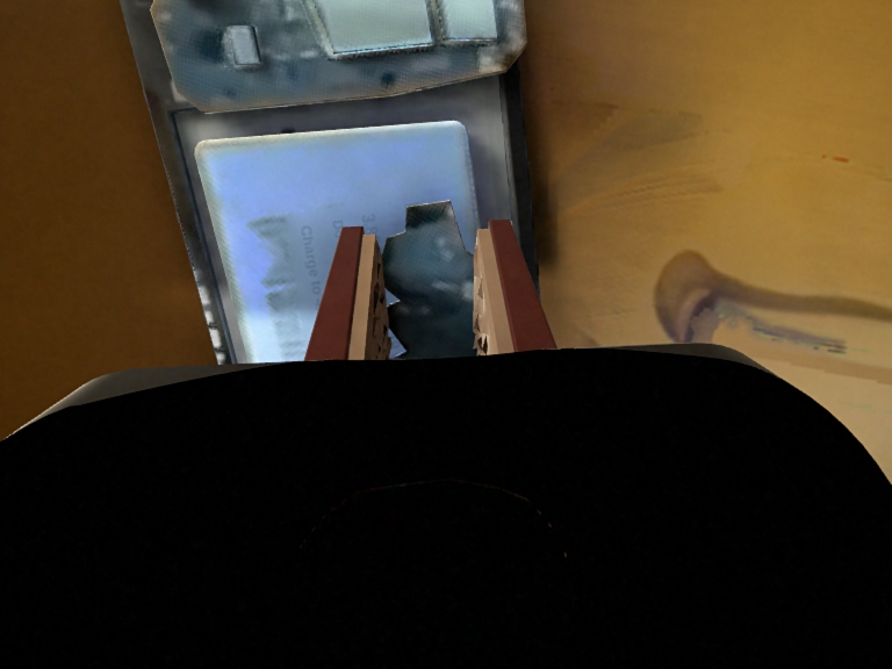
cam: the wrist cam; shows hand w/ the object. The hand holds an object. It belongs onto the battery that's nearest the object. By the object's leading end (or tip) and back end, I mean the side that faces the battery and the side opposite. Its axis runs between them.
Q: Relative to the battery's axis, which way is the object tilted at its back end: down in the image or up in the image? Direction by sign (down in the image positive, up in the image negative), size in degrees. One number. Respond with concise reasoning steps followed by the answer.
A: Leading end at (436, 333)
10 mm back along its center line: (437, 341)
If it were straight, that would be at (437, 349)
The difference has a component of 7.3 px up in the image
At about 5.52 px/mm, that's 7.3 / 5.52 = 1.3 mm
Its back end leans asin(1.3 / 10) = 7° that way, so its leading end points down in the image
Answer: -7
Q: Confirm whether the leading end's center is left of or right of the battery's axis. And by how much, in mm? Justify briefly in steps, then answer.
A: Leading end at (436, 333), battery at (362, 310)
Gap along the axis ≈ 13.2 mm
Pushed straight on, it lands at (436, 316)
Its miss has a component of 73.8 px right
Scale that way ≈ 4.68 px/mm
Offset = 73.8 / 4.68 = 15.8 mm
Answer: Right, 15.8 mm
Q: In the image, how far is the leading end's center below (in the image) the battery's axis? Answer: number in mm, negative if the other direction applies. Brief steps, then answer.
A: Leading end at (436, 333), battery at (362, 310)
Gap along the axis ≈ 13.2 mm
Pushed straight on, it lands at (436, 316)
Its miss has a component of 6.0 px down in the image
Scale that way ≈ 4.54 px/mm
Offset = 6.0 / 4.54 = 1.3 mm
Answer: 1.3
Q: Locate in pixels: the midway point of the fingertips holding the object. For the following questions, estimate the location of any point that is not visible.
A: (429, 283)
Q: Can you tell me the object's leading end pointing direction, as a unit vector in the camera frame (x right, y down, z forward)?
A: [-0.03, -0.15, 0.99]
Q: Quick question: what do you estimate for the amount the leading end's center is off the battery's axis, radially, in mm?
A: 15.8 mm
